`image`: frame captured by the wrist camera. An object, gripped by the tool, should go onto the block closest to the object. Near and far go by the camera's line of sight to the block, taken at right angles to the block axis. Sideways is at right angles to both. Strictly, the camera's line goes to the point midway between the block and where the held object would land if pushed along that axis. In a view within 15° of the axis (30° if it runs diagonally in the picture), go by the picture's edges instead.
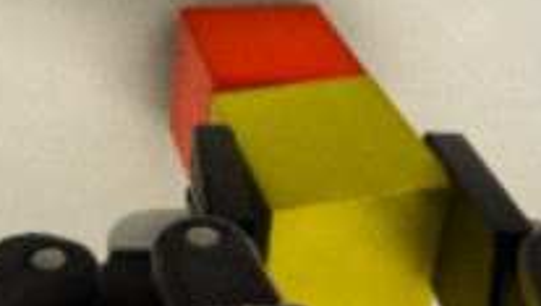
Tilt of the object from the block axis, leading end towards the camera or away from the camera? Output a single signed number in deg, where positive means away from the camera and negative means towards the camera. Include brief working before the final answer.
If it were straight, the object would be seen about 40° from end-on
It's seen about 44° from end-on
Its tail end leans 44 - 40 = 4° away from the camera, so its leading end points towards the camera
Answer: -4

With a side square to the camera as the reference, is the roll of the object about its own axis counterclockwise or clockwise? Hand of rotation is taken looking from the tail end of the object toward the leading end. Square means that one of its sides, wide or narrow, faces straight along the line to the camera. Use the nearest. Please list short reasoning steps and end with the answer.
Across its leading end, its midline runs from x=206, y=164 to x=361, y=142
Square to the camera, that would run from x=214, y=193 to x=357, y=112
So it's rolled about 28° clockwise
Answer: clockwise

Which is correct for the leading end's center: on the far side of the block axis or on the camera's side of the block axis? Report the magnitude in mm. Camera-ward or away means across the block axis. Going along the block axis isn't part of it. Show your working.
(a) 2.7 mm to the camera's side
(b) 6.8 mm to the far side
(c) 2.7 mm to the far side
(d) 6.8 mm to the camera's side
Leading end at x=285, y=153, block at x=287, y=150
Gap along the axis ≈ 3.8 mm
Pushed straight on, it lands at x=279, y=141
Its miss has a component of 11.8 px towards the camera
Scale that way ≈ 4.36 px/mm
Offset = 11.8 / 4.36 = 2.7 mm
Answer: a

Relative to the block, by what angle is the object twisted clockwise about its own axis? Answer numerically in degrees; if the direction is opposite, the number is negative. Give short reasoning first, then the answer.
Across its leading end, its midline runs from x=206, y=164 to x=361, y=142
Matched to the block, that would run from x=207, y=160 to x=361, y=146
So it's rolled about 3° counterclockwise
Answer: -3
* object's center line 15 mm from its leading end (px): x=317, y=209
